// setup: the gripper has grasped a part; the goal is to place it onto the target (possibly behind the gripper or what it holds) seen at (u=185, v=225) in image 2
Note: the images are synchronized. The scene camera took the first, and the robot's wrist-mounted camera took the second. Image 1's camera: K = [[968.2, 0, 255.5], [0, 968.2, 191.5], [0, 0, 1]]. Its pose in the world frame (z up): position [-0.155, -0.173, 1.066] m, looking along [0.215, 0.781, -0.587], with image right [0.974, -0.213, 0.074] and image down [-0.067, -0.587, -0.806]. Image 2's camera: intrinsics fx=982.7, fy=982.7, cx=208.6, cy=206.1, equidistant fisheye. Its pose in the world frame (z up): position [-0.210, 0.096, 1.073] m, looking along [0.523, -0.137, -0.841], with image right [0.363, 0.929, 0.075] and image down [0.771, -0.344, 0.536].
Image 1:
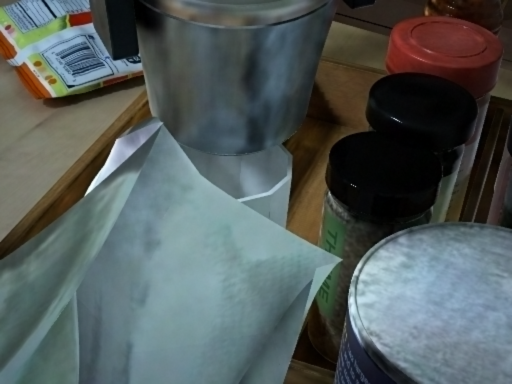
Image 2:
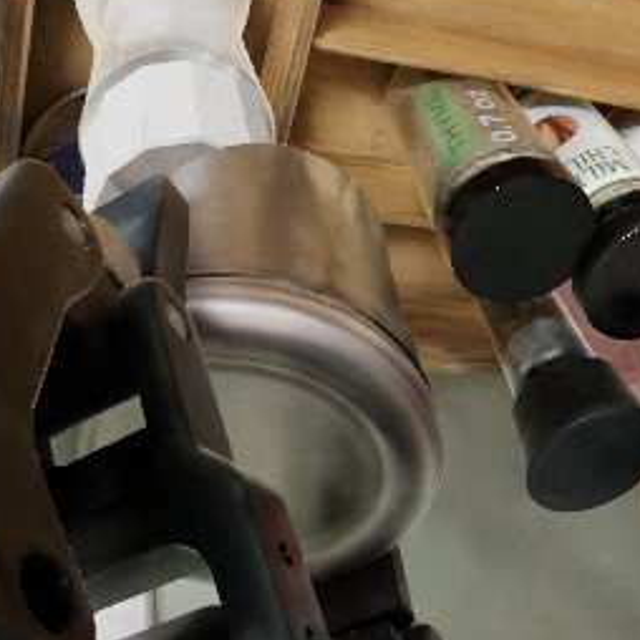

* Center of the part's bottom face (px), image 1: [228, 100]
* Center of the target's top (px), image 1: [222, 159]
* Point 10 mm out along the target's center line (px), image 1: [224, 131]
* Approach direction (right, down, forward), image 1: [-0.07, 0.81, 0.59]
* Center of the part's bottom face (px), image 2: [264, 247]
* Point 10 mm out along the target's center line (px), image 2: [188, 253]
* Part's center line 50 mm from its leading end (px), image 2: [239, 426]
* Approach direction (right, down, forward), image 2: [-0.07, -0.54, 0.84]
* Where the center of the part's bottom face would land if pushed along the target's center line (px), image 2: [257, 216]
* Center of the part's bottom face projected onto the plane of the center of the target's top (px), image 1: [226, 132]
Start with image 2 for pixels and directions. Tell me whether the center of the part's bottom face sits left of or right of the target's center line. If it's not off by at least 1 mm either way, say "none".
Right
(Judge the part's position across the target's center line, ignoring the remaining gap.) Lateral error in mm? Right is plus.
15.1 mm
